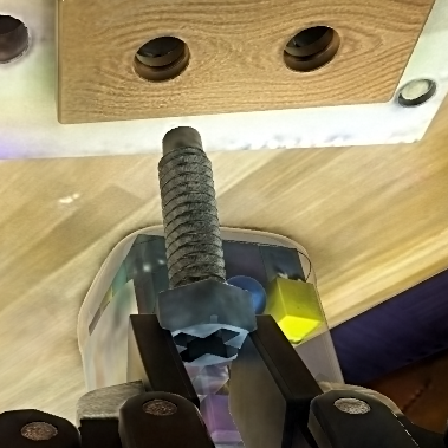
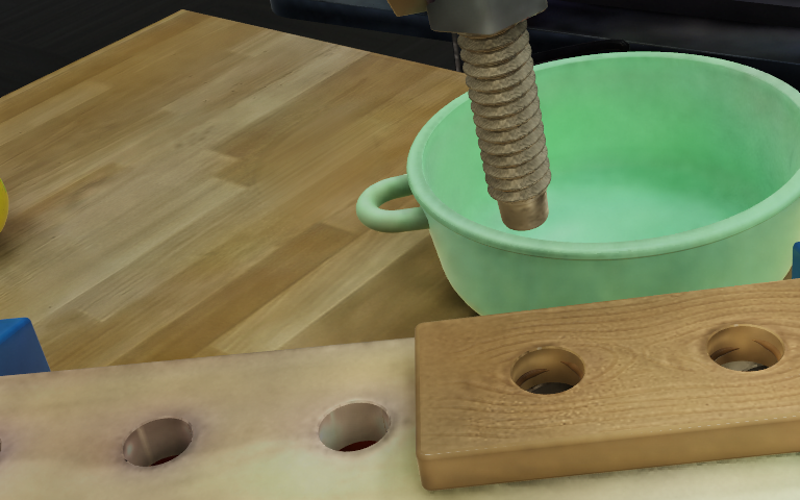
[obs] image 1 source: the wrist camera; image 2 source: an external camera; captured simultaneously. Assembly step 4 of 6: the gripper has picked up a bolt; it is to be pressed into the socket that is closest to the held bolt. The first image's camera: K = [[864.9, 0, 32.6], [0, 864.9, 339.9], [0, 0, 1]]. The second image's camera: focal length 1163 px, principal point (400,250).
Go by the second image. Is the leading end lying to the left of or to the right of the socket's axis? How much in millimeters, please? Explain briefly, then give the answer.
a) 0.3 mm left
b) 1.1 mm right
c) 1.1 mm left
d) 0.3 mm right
Leading end at (525,218), socket at (547,369)
Gap along the axis ≈ 30.5 mm
Pushed straight in, it lands at (540,352)
Its miss has a component of 5.9 px to the left
Scale that way ≈ 5.31 px/mm
Offset = 5.9 / 5.31 = 1.1 mm
Final answer: c
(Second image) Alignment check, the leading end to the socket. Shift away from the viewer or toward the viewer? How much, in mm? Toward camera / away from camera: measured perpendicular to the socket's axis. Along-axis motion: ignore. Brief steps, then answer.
The second image: leading end at (525,218), socket at (547,369)
The first image: leading end at (181,137), socket at (162,60)
Let g be the gap along the axis, d the offset away from the second image's camera, and s the offset to the right in the second image
s ≈ -1.1 mm
In the second image it looks 26.9 mm out along the axis: 0.77 g + 0.63 d = 26.9
In the first image it looks 16.7 mm out along the axis: 0.68 g - 0.7 d + 0.22 s = 16.7
Solving: g = 30.5 mm, d = 5.4 mm
Final answer: 5.4 mm toward
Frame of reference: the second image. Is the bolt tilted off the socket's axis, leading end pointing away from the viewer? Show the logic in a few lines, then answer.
Leading end at (525,218)
30 mm back along its center line: (498,71)
If it were straight, that would be at (509,63)
The difference has a component of 5.9 px toward the viewer
At about 2.56 px/mm, that's 5.9 / 2.56 = 2.3 mm
Its back end leans asin(2.3 / 30) = 4° that way, so its leading end points away from the viewer
Final answer: Yes
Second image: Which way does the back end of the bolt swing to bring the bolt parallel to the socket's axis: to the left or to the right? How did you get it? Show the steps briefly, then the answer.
Leading end at (525,218)
30 mm back along its center line: (498,71)
If it were straight, that would be at (509,63)
The difference has a component of 11.3 px to the left
At about 6.17 px/mm, that's 11.3 / 6.17 = 1.8 mm
Its back end leans asin(1.8 / 30) = 3° that way, so its leading end points to the right
Final answer: Right
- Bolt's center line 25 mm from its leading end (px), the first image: (191,233)
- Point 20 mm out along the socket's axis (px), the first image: (175,120)
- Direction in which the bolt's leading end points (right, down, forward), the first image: [-0.01, -0.89, 0.45]
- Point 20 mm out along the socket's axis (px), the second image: (538,282)
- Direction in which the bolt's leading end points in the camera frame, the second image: [0.21, 0.78, 0.59]
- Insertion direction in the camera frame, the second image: [0.15, 0.83, 0.54]
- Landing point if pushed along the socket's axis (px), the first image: (160,42)
